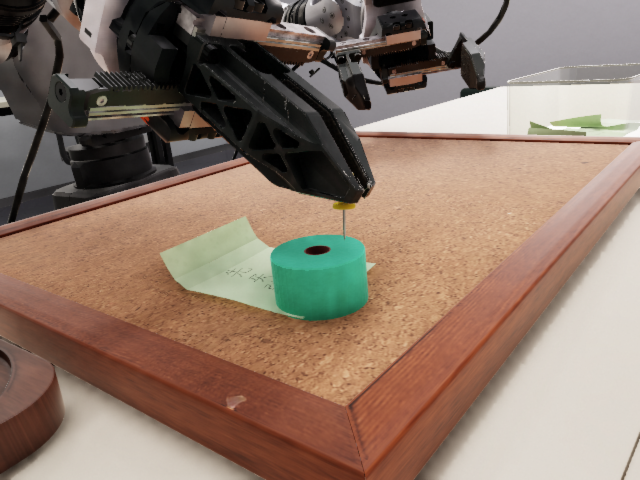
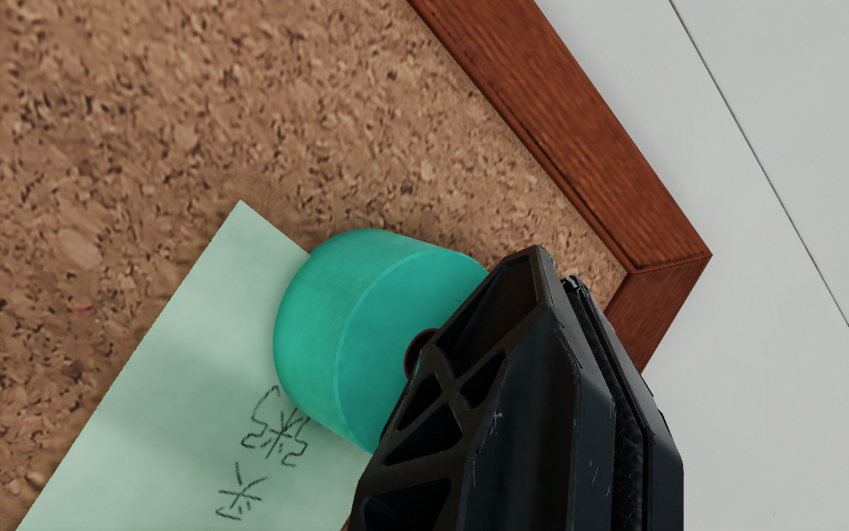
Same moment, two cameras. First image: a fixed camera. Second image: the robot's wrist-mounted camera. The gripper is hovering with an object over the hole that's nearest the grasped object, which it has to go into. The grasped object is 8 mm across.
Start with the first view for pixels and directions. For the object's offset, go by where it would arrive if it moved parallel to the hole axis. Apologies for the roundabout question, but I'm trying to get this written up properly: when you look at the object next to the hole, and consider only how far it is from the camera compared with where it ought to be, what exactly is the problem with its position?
It's too close to the camera

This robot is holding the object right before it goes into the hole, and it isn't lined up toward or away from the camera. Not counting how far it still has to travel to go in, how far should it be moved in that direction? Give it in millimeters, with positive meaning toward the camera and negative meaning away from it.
-2 mm

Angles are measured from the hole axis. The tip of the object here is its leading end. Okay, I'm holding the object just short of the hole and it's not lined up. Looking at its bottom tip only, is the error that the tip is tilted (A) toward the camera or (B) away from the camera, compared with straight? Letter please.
A

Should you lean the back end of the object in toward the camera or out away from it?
toward

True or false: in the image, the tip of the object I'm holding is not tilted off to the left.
False

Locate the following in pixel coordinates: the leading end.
[344, 240]

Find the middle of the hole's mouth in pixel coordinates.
[317, 250]

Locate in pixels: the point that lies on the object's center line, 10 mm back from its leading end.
[344, 211]

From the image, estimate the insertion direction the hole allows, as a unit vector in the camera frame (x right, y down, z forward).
[0.09, 0.94, 0.33]

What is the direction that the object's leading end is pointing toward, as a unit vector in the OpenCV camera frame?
[0.03, 0.98, 0.18]

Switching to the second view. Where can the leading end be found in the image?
[456, 299]

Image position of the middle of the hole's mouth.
[428, 358]

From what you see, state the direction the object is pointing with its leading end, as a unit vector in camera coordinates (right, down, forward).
[-0.48, -0.15, 0.86]

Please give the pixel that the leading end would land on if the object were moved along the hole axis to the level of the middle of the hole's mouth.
[442, 294]

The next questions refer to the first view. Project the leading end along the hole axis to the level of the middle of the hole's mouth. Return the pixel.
[345, 249]
